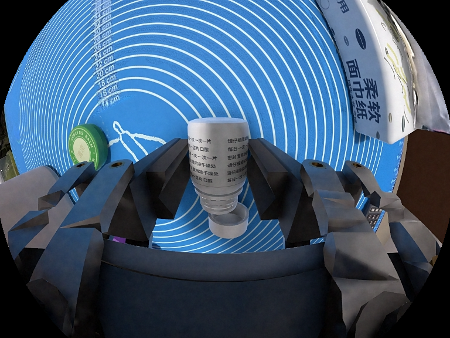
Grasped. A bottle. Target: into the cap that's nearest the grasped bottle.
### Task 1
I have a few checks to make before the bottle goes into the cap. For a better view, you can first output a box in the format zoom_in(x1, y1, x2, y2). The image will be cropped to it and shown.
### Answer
zoom_in(120, 80, 300, 260)
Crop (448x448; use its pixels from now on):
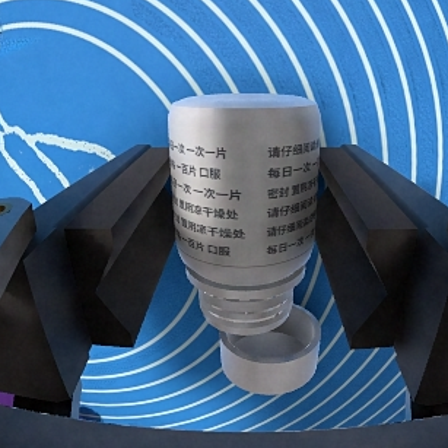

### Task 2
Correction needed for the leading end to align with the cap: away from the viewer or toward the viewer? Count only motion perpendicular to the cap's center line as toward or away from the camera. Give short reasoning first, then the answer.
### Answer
Leading end at (246, 308), cap at (270, 327)
Gap along the axis ≈ 10.1 mm
Pushed straight in, it lands at (246, 335)
Its miss has a component of 8.3 px toward the viewer
Scale that way ≈ 2.04 px/mm
Offset = 8.3 / 2.04 = 4.1 mm
So: away

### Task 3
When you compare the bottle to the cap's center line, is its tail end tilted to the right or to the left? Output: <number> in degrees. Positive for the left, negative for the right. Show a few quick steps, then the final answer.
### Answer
Leading end at (246, 308)
50 mm back along its center line: (244, 133)
If it were straight, that would be at (244, 134)
The difference has a component of 0.5 px to the left
At about 4.19 px/mm, that's 0.5 / 4.19 = 0.1 mm
Its tail end leans asin(0.1 / 50) = 0° that way
So: 0
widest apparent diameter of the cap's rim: 89 px
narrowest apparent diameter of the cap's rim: 55 px
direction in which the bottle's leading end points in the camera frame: [-0.01, 0.93, 0.38]
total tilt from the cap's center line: 1°
